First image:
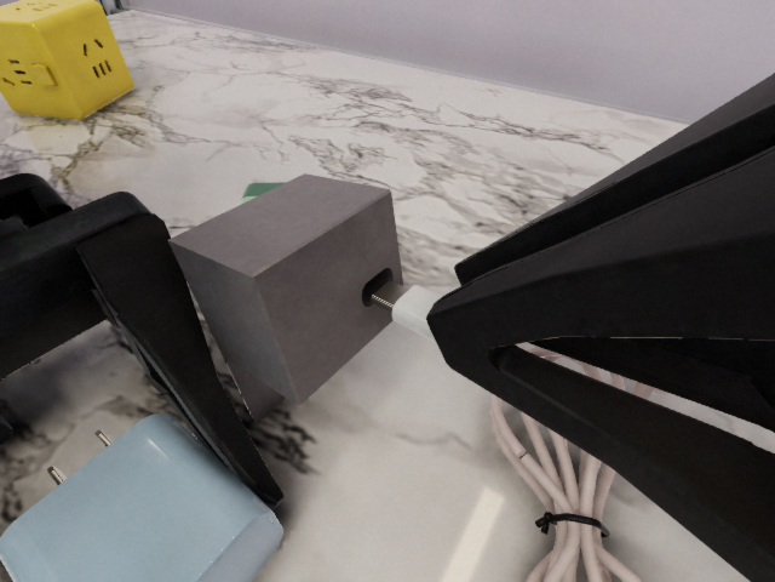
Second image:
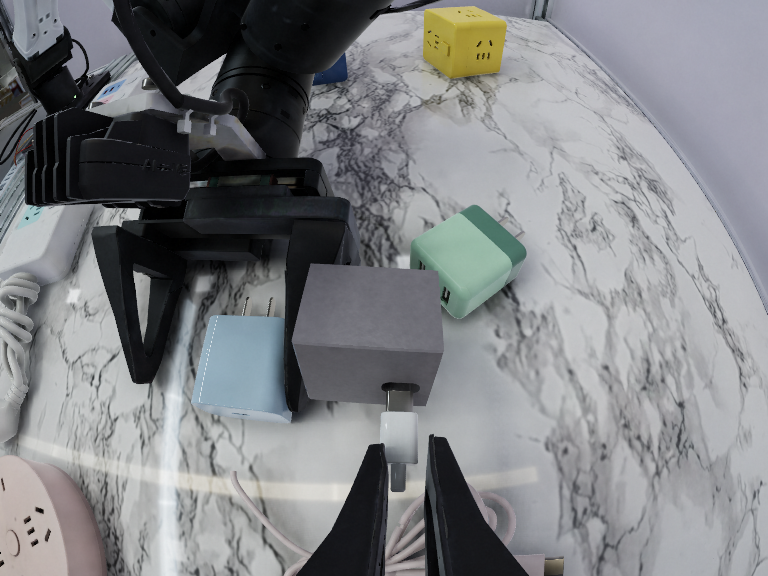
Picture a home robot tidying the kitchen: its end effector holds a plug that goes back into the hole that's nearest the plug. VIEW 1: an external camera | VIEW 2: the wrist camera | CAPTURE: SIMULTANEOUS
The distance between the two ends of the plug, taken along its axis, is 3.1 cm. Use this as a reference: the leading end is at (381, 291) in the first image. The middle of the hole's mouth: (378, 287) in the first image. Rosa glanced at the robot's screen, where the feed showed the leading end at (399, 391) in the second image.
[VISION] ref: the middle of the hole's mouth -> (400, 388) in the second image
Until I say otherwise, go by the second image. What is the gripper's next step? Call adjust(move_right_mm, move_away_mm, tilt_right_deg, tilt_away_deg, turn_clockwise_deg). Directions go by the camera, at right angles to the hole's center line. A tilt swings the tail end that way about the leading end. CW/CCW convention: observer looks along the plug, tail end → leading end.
adjust(0.2, -0.7, 0, -7, 0)
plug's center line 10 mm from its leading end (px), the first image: (414, 306)
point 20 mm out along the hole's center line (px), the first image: (448, 312)
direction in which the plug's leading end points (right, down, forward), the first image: [-0.79, -0.36, 0.49]
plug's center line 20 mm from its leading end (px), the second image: (398, 456)
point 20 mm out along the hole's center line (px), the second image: (399, 450)
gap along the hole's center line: 1 mm
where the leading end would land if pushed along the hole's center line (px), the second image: (399, 389)
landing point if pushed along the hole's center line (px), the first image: (378, 290)
